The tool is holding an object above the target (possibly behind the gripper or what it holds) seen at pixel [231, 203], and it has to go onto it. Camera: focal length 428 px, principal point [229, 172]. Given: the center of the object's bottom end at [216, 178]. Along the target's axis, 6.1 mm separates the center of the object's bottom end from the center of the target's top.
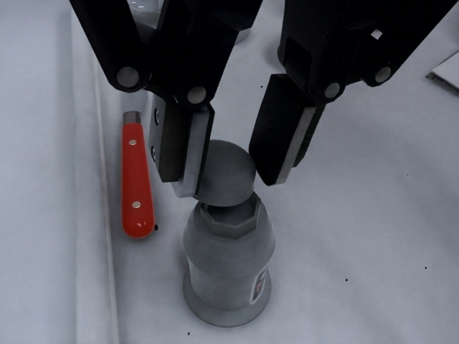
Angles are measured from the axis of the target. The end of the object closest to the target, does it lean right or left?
It leans left.
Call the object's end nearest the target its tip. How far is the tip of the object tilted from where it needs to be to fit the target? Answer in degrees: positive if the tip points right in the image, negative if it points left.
-10°
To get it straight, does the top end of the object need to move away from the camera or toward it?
Toward
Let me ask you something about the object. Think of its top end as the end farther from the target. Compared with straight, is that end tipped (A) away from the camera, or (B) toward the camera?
A
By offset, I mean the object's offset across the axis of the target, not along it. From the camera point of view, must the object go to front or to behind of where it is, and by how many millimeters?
To front, 7 mm
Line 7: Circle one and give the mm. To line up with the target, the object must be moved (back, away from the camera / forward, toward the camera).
Forward, toward the camera, 7 mm
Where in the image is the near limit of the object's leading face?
[216, 206]
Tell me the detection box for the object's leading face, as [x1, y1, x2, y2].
[178, 154, 253, 206]
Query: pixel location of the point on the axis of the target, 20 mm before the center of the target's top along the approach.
[232, 168]
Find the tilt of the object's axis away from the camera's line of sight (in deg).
49°
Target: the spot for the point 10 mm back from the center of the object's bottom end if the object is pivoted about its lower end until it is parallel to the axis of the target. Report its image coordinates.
[216, 161]
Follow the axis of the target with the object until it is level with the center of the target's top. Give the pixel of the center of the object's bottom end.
[216, 188]
